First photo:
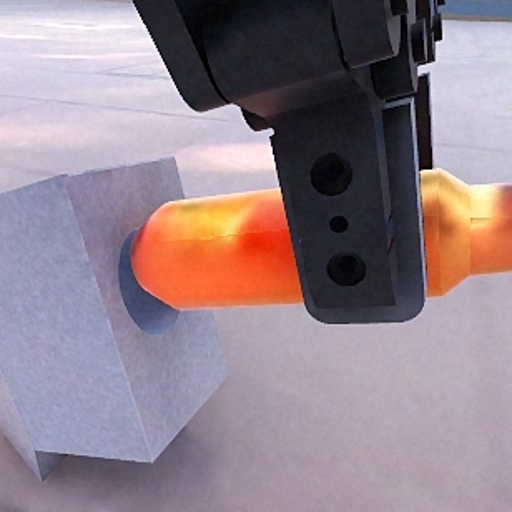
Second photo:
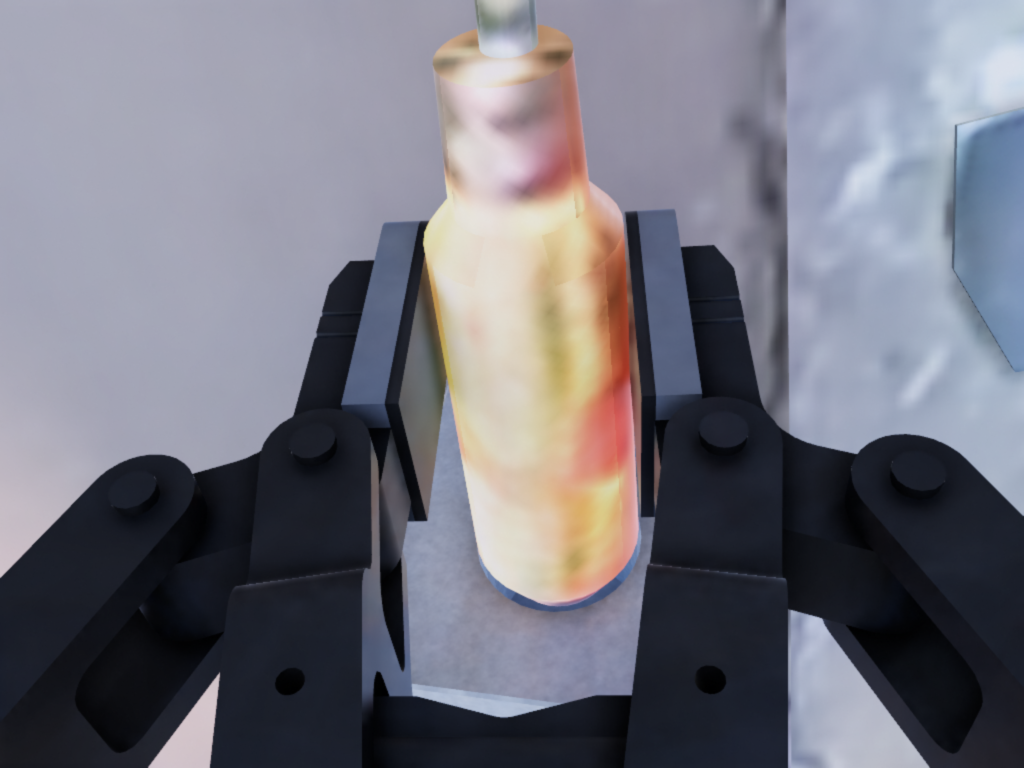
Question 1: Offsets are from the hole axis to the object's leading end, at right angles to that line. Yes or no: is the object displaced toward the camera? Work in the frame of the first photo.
Yes

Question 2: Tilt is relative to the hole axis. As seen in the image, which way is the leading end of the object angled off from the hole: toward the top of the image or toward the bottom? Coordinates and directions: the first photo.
top

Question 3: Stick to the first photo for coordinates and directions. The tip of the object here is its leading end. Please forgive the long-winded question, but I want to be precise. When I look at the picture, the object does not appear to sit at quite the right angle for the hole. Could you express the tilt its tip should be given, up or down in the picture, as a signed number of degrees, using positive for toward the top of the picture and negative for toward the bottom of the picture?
-4.3°

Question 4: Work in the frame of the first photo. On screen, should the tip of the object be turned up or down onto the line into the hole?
down

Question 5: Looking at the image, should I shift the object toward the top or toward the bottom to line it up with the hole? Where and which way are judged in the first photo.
Shift it toward the bottom of the image.
